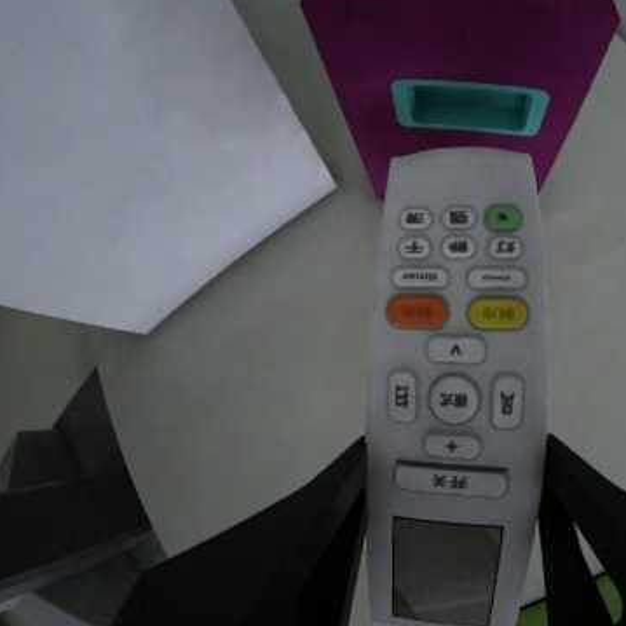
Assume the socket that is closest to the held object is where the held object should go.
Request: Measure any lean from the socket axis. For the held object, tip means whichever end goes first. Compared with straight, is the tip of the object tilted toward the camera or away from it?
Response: The tip is tilted 8° toward the camera.
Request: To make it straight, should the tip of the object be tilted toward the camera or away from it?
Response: The tip should be tilted 8° away from the camera.
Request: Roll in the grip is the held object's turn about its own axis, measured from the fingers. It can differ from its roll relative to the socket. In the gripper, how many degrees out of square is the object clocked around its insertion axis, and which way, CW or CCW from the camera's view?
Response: 8° CCW
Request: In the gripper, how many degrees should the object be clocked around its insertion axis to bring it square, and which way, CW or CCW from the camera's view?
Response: 8° CW
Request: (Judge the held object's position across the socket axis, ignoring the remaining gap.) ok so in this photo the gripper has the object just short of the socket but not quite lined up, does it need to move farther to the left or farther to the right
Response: farther to the right
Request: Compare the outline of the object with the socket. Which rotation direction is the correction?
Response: Clockwise
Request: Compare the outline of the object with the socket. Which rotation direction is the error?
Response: Counterclockwise
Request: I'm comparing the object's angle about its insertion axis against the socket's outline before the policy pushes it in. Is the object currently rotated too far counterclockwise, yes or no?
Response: Yes.
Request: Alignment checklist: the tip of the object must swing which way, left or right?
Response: right
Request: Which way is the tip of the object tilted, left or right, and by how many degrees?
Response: Left, 4 degrees
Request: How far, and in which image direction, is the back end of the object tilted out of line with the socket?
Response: 4° to the right
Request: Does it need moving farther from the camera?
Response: Yes.
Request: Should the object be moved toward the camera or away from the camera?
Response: away from the camera
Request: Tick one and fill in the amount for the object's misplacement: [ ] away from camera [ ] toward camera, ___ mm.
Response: Toward camera, 13 mm
